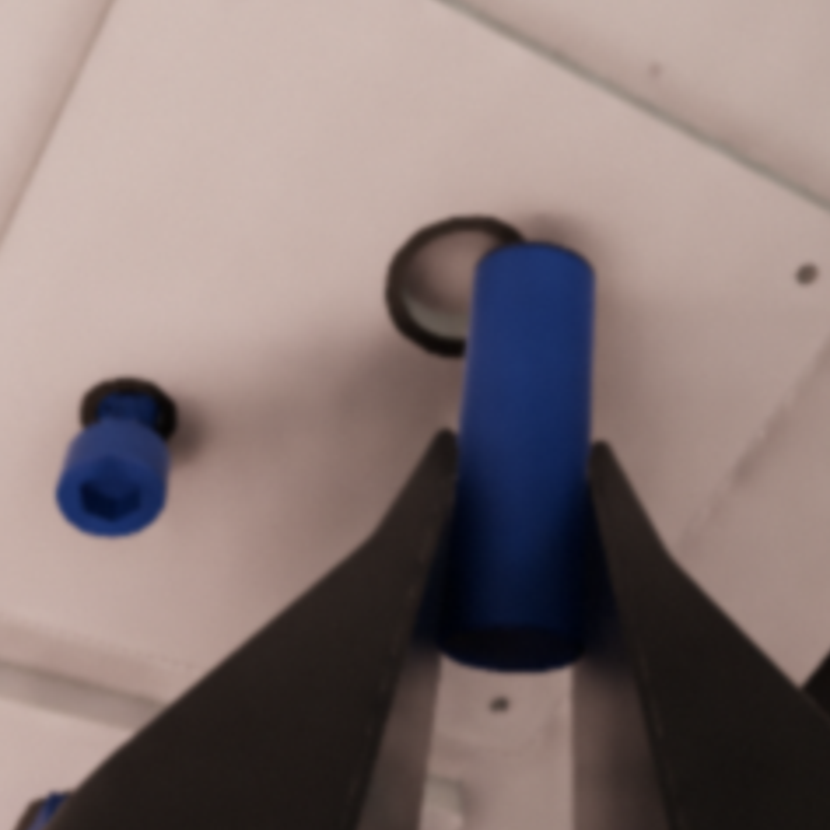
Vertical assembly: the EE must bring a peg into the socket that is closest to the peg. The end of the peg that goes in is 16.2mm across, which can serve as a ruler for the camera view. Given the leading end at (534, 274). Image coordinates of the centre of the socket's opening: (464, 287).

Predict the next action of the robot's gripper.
Swing the peg's back end 19 deg to the right and 25 deg toward the viewer, pivoting on its leading end. Move the peg 10 mm to the left and 2 mm away from the viewer. Then guide it straight in.
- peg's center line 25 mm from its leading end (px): (524, 444)
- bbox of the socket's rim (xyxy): [401, 231, 525, 341]
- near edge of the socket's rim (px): (445, 234)
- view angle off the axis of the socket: 29 deg
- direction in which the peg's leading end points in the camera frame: [0.04, -0.82, 0.58]
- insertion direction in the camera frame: [-0.19, -0.44, 0.88]
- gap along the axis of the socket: 7 mm
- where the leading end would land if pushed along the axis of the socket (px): (525, 250)
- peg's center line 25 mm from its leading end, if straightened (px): (574, 372)
